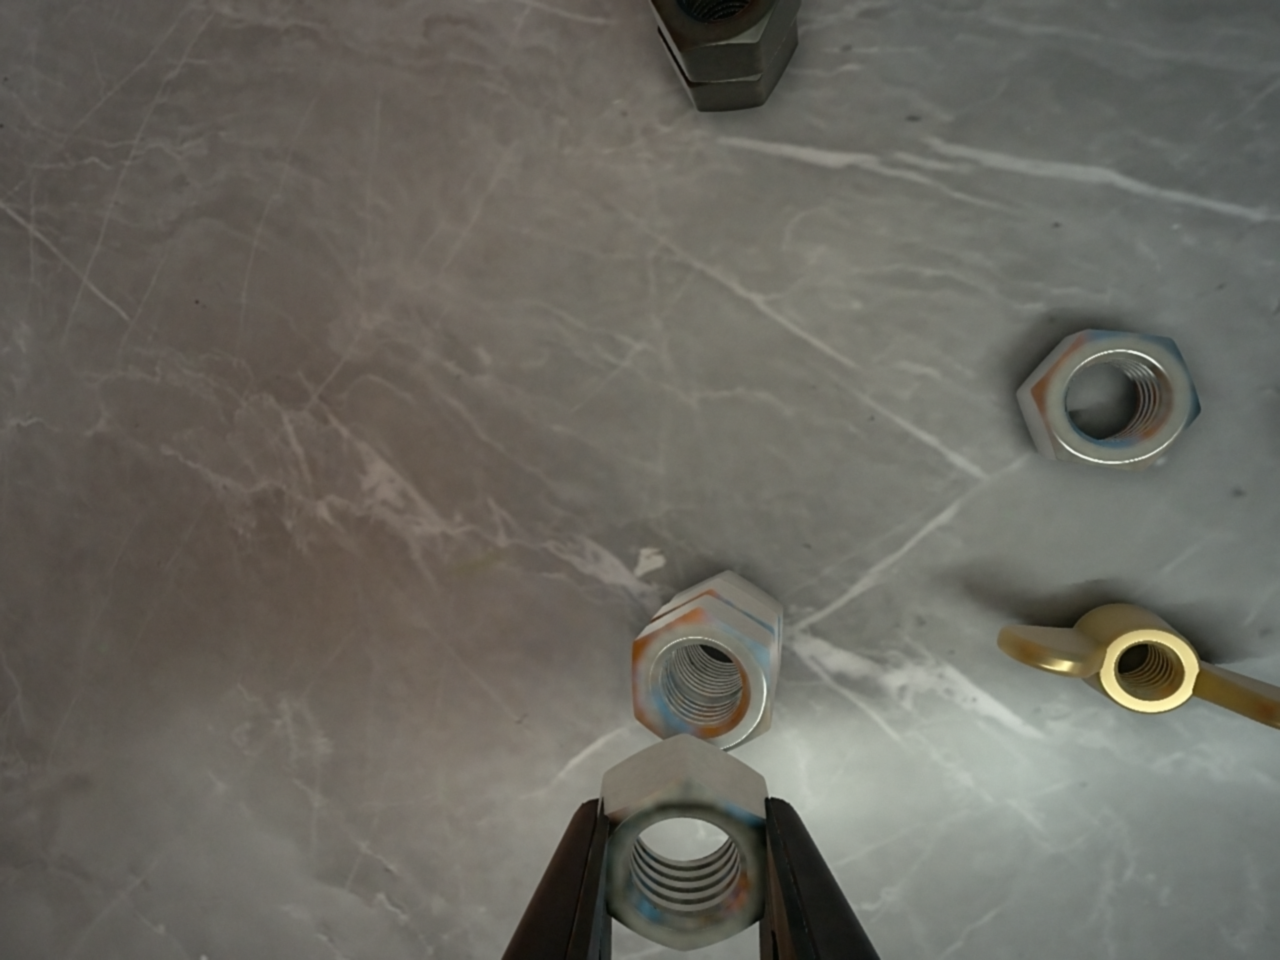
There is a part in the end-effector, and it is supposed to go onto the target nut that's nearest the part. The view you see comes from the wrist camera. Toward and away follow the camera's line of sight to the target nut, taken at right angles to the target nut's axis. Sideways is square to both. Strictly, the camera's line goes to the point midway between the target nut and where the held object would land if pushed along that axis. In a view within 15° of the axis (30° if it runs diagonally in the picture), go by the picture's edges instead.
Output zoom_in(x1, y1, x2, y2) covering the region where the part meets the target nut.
zoom_in(410, 400, 970, 960)
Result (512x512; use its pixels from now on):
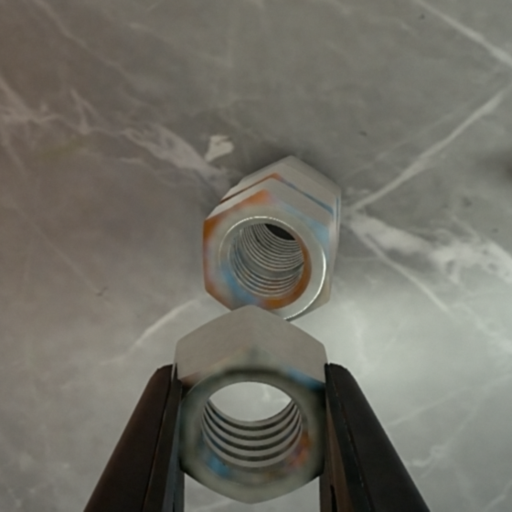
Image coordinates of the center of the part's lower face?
[249, 375]
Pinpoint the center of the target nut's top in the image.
[262, 264]
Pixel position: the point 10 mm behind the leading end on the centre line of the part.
[250, 421]
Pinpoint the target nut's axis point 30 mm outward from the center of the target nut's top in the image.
[224, 345]
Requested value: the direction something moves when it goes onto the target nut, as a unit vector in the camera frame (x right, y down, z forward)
[0.26, -0.08, 0.96]
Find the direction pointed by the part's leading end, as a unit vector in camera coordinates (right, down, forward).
[0.04, -0.19, 0.98]
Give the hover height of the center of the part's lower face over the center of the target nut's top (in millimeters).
15.3
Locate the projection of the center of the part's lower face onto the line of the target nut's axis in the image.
[245, 299]
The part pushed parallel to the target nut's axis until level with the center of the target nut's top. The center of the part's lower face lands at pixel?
[265, 330]
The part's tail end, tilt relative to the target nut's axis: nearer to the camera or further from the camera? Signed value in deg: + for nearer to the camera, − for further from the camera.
-2
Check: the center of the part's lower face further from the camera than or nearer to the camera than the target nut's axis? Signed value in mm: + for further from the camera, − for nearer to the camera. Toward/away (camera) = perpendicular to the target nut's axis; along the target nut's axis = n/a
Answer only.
11.4
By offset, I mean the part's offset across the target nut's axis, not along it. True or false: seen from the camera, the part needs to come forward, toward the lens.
True
